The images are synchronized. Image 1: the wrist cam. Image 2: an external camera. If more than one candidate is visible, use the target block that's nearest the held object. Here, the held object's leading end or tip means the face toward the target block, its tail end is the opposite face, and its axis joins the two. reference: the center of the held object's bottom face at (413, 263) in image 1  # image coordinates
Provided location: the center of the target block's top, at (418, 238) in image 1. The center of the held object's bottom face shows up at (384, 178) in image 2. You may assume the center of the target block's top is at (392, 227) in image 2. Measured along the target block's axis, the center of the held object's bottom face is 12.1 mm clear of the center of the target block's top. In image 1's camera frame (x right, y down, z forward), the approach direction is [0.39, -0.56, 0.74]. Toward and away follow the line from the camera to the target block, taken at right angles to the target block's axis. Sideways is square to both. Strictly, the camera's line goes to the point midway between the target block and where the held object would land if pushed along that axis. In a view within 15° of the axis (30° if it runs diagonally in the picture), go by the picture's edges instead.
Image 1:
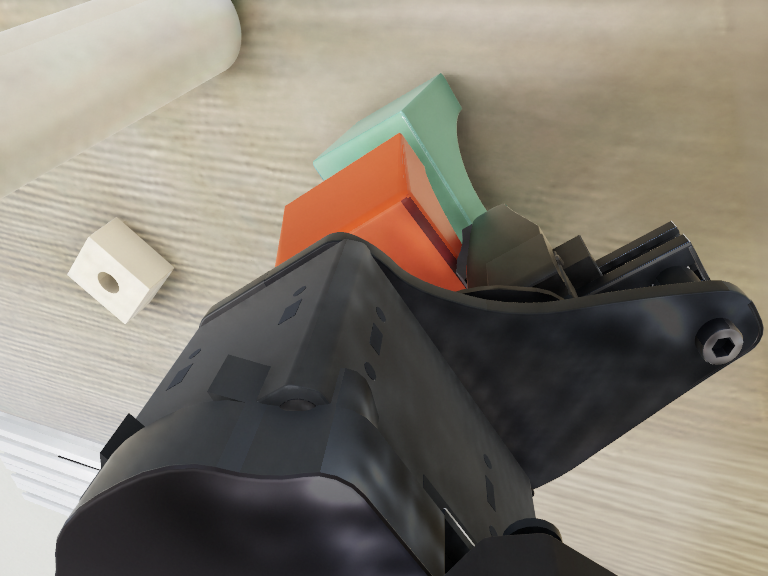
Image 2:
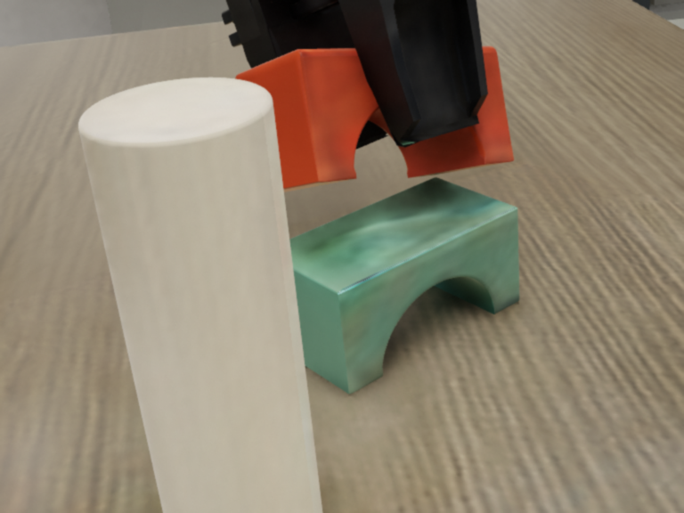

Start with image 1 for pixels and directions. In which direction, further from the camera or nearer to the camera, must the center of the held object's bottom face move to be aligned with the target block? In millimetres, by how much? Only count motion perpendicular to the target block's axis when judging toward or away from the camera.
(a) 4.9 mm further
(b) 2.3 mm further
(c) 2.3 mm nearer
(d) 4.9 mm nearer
b

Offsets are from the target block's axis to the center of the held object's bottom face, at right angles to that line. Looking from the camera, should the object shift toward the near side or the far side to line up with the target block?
Far side

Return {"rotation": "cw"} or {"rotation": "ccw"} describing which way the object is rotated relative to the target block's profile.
{"rotation": "cw"}

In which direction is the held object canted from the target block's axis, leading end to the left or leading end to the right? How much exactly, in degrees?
left, 21°

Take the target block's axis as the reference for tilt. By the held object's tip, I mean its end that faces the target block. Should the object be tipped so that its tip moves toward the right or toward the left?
Its tip should move toward the right.

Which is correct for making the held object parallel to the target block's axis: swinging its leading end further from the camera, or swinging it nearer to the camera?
nearer

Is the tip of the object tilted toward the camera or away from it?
away
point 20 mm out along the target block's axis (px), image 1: (388, 281)
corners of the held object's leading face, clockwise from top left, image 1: (283, 205), (399, 130), (528, 313), (425, 368)
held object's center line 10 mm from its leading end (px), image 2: (379, 138)
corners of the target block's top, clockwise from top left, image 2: (259, 250), (436, 175), (520, 205), (338, 293)
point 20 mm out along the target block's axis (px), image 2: (387, 152)
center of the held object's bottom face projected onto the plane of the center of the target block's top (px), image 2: (387, 222)
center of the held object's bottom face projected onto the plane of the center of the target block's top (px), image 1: (430, 237)

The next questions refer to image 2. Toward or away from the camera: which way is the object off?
Away from the camera

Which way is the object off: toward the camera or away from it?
Away from the camera, 3.2 mm.
